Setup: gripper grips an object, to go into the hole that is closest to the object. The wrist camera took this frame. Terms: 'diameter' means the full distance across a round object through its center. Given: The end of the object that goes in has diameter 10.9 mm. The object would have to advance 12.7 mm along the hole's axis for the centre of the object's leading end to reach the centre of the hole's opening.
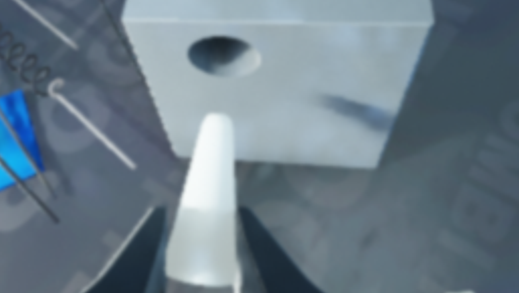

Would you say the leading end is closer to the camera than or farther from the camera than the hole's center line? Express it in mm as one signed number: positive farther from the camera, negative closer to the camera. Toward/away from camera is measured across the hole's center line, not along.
2.5
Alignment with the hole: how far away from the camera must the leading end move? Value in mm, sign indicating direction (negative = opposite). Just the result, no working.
-2.5
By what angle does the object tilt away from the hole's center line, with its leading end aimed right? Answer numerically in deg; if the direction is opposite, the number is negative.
1
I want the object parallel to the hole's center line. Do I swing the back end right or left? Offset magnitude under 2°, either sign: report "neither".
neither
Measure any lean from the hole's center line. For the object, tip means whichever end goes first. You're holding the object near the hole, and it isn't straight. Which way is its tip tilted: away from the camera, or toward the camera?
toward
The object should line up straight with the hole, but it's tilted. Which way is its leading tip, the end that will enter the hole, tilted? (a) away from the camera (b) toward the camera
b
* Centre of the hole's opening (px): (224, 57)
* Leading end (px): (219, 113)
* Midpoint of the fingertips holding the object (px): (200, 230)
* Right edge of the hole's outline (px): (260, 61)
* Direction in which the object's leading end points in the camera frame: [0.13, -0.98, 0.18]
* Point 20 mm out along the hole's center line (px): (214, 139)
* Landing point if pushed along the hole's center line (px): (224, 64)
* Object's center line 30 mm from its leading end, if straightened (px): (203, 258)
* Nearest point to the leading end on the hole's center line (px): (218, 108)
